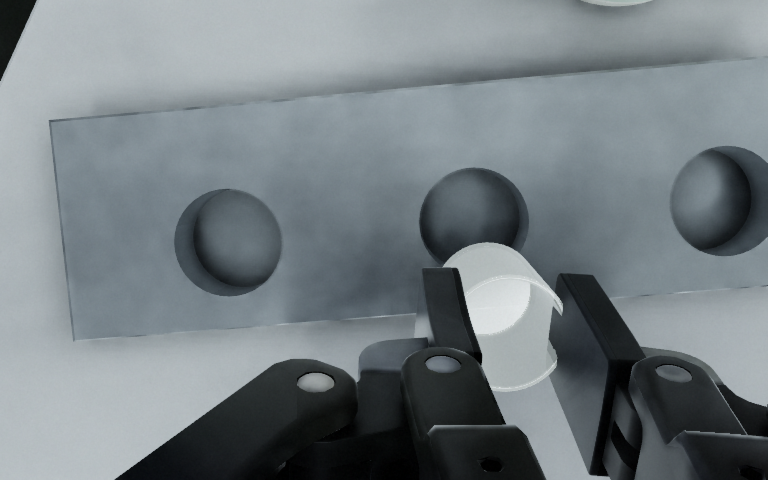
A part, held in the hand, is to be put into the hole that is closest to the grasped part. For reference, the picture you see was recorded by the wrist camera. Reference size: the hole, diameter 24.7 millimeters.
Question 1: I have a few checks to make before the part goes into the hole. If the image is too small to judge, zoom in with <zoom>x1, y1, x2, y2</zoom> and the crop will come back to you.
<zoom>320, 80, 700, 460</zoom>
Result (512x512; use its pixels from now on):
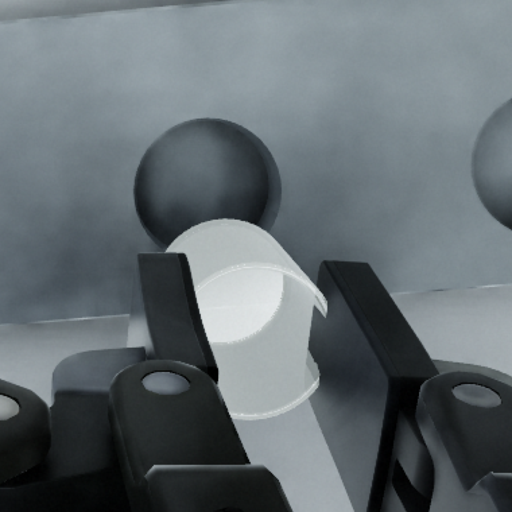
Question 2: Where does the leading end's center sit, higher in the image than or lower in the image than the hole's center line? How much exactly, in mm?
Lower, 15 mm
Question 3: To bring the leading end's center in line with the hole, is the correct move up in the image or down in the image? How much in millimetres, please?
Up, 15 mm
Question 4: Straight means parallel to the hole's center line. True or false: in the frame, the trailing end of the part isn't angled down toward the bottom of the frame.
False
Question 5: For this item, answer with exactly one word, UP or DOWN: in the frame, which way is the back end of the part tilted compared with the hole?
DOWN
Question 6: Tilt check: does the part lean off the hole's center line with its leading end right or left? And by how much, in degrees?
Left, 4°
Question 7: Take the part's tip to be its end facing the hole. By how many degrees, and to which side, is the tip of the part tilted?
4° to the left
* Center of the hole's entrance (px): (207,191)
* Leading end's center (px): (222,283)
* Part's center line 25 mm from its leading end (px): (248,334)
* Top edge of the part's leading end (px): (224,216)
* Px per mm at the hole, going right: 6.0
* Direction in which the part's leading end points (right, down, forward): [-0.04, -0.24, 0.97]
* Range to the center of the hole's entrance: 19.7 cm
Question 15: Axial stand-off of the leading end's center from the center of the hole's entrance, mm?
Can't tell exactly from nearly end-on: roughly 0 to 21 mm. A look from the side would help.
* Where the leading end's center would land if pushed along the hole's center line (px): (220,280)
